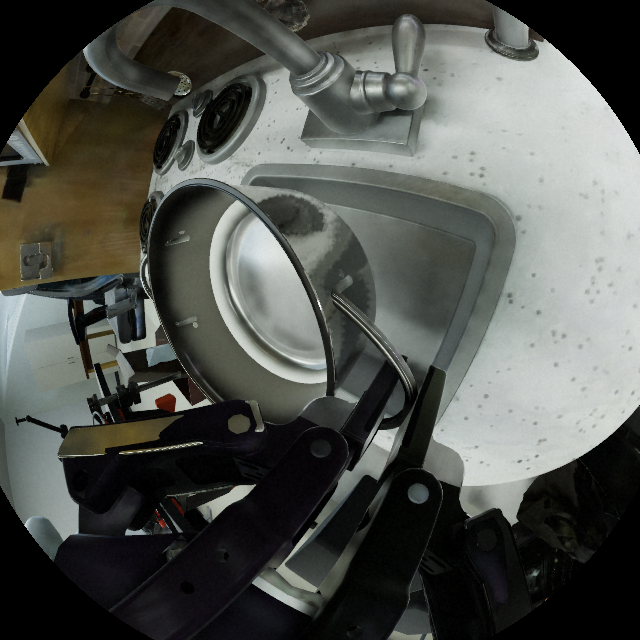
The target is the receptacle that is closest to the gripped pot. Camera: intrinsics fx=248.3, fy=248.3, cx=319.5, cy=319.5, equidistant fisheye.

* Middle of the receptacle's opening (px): (320, 279)
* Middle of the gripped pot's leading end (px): (288, 287)
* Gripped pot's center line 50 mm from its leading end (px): (224, 320)
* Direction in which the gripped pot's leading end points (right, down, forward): [0.52, -0.40, 0.75]
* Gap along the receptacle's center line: 48 mm
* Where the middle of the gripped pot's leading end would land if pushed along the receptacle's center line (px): (329, 283)
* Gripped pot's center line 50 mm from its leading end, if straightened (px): (219, 294)
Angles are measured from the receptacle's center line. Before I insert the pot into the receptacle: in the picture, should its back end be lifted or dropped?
Lifted
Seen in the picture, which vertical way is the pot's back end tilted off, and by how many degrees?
Down, 14°
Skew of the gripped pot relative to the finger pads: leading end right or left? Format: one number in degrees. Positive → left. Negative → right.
0
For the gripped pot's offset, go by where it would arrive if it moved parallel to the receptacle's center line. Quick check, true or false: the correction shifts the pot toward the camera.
False
